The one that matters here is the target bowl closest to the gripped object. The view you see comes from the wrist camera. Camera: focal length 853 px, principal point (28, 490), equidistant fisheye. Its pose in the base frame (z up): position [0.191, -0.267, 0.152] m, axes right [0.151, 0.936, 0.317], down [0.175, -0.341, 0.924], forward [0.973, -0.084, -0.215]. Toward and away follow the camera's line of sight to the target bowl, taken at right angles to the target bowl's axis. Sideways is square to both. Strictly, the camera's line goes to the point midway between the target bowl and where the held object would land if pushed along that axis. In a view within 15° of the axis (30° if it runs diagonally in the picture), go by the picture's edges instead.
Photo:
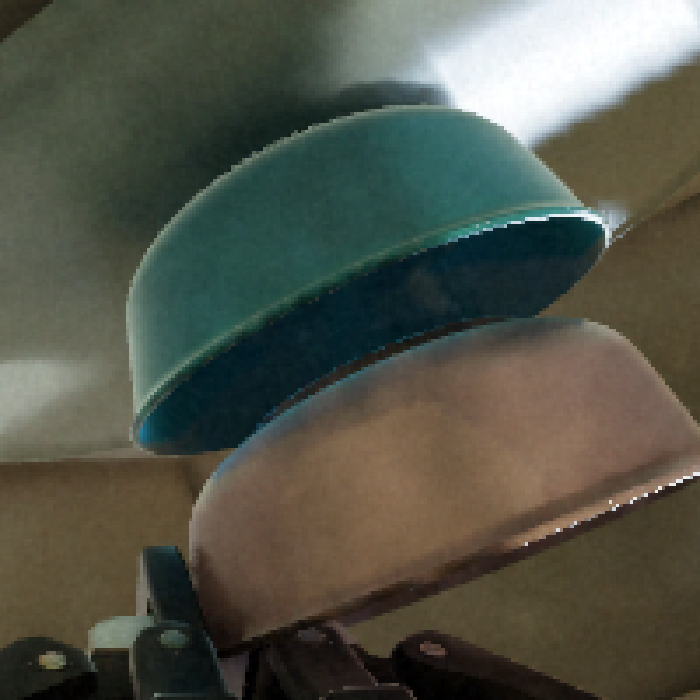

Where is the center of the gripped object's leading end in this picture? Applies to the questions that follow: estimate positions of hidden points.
(392, 392)
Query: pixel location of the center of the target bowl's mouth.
(378, 351)
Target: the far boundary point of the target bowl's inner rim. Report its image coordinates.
(395, 391)
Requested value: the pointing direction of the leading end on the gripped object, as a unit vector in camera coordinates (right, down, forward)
[-0.27, -0.92, 0.28]
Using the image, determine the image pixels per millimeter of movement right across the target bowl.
4.5
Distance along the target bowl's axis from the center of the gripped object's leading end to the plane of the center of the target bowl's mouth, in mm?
11 mm
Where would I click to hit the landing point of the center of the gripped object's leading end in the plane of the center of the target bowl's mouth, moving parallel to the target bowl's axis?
(371, 345)
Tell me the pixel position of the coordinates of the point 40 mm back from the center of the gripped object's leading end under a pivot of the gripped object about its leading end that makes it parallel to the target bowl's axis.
(465, 574)
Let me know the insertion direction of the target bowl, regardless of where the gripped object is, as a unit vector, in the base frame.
[0.00, 0.00, -1.00]
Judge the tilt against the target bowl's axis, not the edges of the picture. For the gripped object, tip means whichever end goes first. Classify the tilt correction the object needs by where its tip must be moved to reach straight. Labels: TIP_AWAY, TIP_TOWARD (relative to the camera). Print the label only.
TIP_TOWARD
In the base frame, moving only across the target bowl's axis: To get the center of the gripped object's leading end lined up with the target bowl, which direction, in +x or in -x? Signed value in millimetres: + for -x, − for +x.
-8
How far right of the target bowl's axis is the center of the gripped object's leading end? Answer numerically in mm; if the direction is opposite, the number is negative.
-1
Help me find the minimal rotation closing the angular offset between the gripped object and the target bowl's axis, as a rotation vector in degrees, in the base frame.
[-2, 4, 0]
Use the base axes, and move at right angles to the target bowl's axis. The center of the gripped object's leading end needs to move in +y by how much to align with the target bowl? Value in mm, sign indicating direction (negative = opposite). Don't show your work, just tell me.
4
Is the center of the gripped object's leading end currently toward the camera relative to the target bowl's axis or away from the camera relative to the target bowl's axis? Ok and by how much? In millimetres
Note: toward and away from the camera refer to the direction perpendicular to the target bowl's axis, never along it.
Hard to tell from this view: somewhere between 15 mm toward and 0 mm. I'd look again from closer, or from another side.
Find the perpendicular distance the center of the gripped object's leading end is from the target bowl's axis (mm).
9 mm
